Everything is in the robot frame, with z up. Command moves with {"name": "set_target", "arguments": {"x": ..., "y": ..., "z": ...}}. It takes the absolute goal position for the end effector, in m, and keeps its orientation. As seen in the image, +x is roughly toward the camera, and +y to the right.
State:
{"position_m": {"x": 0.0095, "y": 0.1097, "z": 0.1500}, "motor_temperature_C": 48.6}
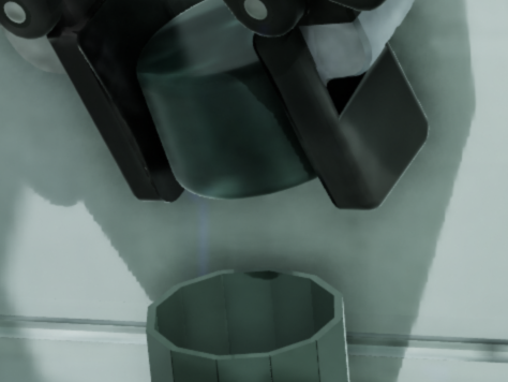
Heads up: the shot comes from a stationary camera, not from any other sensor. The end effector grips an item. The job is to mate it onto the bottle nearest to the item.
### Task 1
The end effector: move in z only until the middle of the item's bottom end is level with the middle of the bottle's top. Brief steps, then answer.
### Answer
Now at {"x": 0.0095, "y": 0.1097, "z": 0.1500}
Move by {"x": 0.0000, "y": 0.0000, "z": -0.0217}
x: 0.0095 + 0.0000 = 0.0095
y: 0.1097 + 0.0000 = 0.1097
z: 0.1500 - 0.0217 = 0.1283
Final answer: {"name": "set_target", "arguments": {"x": 0.0095, "y": 0.1097, "z": 0.1283}}
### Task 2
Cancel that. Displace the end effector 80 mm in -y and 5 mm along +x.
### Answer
{"name": "set_target", "arguments": {"x": 0.0145, "y": 0.0297, "z": 0.1500}}
